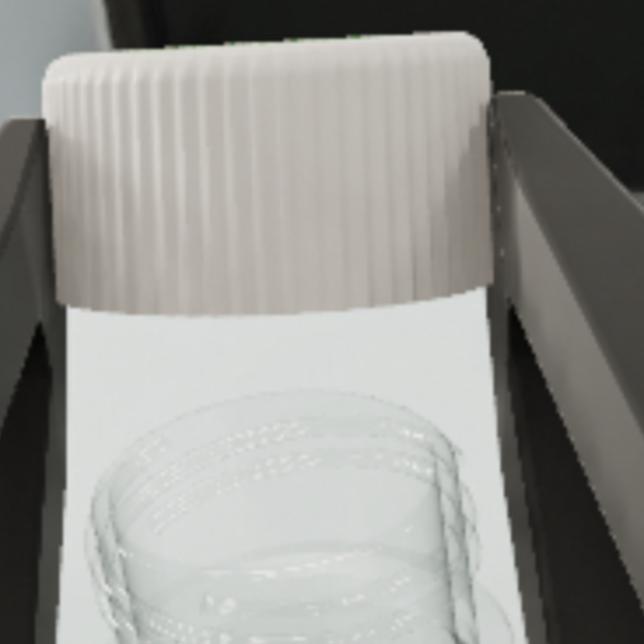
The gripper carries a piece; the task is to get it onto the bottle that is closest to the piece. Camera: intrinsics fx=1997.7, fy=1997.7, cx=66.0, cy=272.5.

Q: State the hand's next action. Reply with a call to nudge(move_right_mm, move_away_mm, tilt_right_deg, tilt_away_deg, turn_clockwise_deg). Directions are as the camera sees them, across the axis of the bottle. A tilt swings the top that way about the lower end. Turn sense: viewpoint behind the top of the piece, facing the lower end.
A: nudge(-2.4, 0.4, -7, -17, 0)

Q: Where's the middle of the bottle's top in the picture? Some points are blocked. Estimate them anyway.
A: (270, 475)

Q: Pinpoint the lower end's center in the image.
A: (273, 284)

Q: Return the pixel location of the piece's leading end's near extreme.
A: (289, 315)

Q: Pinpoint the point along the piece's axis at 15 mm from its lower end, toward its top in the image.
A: (263, 72)

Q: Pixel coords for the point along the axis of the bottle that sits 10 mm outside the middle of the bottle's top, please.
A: (250, 357)

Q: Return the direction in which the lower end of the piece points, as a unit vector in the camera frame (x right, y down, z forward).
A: [0.06, 0.99, 0.12]

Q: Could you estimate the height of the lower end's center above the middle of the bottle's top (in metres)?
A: 0.0156 m

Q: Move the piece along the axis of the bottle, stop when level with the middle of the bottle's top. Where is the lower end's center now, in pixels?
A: (303, 473)
